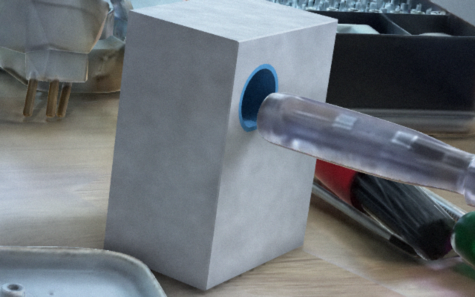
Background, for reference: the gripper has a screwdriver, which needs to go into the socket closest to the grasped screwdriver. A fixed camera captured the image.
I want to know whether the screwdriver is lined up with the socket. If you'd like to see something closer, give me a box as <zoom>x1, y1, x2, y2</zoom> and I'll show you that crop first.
<zoom>195, 0, 475, 280</zoom>
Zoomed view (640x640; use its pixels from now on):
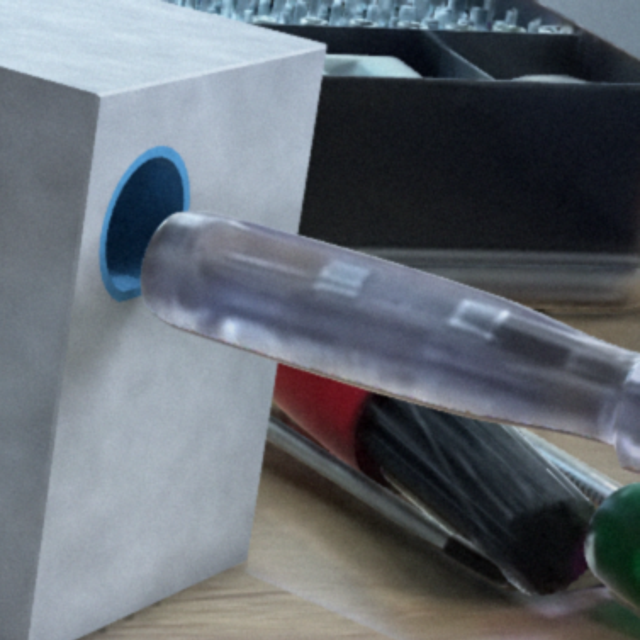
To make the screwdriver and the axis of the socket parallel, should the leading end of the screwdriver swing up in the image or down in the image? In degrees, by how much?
0 deg
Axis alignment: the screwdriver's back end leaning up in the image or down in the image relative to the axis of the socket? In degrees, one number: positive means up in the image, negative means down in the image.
0
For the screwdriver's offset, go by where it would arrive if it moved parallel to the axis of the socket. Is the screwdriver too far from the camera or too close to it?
Too far from the camera, by 1 mm.
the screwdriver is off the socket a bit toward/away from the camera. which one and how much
away, 1 mm
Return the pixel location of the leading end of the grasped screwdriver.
(162, 260)
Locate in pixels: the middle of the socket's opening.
(145, 225)
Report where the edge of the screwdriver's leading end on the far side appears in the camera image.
(187, 268)
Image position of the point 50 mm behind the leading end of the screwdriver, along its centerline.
(478, 357)
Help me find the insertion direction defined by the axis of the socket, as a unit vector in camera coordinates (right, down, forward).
[-0.82, -0.27, 0.50]
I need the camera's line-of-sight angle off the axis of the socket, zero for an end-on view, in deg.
60 deg
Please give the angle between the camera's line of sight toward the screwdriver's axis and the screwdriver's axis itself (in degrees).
60 deg
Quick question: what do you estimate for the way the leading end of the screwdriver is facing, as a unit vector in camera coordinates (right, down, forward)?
[-0.81, -0.26, 0.52]
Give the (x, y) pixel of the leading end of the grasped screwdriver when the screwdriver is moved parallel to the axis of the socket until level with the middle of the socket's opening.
(141, 254)
